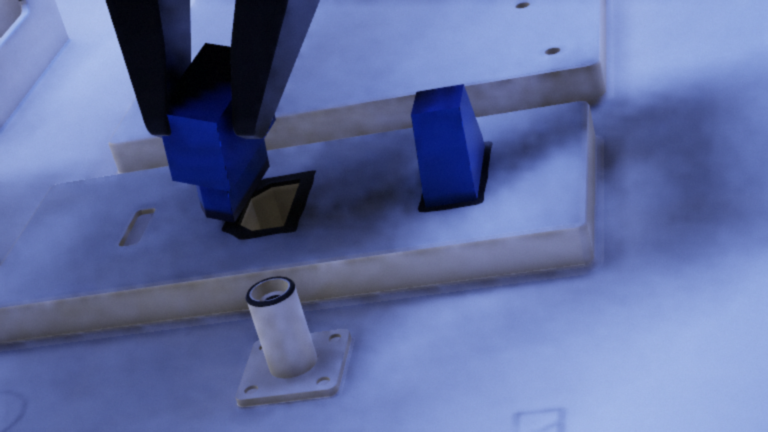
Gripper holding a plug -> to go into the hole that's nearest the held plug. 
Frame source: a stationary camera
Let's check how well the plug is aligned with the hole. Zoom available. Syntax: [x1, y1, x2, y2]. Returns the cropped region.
[90, 0, 400, 310]
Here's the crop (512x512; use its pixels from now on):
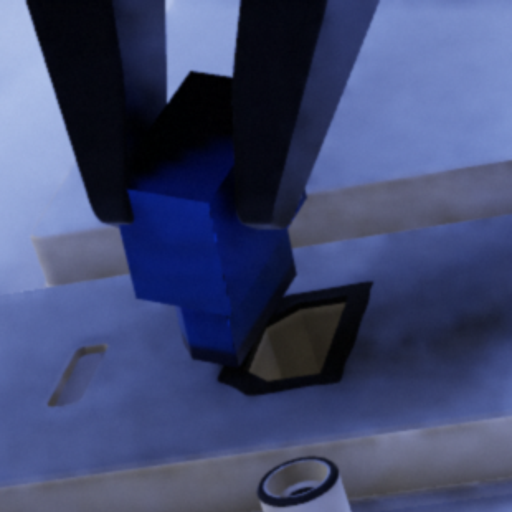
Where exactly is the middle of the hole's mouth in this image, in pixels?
[297, 338]
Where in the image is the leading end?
[237, 314]
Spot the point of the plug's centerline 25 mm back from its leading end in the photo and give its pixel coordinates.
[201, 146]
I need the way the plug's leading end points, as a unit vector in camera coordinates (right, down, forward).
[0.09, 0.73, 0.68]
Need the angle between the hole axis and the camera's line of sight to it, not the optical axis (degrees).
64 deg
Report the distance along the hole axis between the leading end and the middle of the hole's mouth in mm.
4.0 mm
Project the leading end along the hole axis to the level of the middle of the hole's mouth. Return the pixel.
[247, 344]
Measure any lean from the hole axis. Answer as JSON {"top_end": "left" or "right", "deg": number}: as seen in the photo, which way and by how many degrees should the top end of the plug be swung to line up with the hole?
{"top_end": "left", "deg": 5}
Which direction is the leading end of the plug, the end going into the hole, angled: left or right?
left
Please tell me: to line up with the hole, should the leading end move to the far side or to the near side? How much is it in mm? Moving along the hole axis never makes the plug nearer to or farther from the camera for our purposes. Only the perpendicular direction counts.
Near side, 2.4 mm
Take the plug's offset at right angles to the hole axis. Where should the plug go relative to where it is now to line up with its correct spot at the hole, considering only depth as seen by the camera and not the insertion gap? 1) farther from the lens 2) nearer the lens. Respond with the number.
2
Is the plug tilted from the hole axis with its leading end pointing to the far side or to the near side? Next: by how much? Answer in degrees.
Far side, 16 deg
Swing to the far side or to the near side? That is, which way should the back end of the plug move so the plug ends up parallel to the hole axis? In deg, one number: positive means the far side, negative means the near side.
16
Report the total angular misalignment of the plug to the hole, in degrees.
16 deg
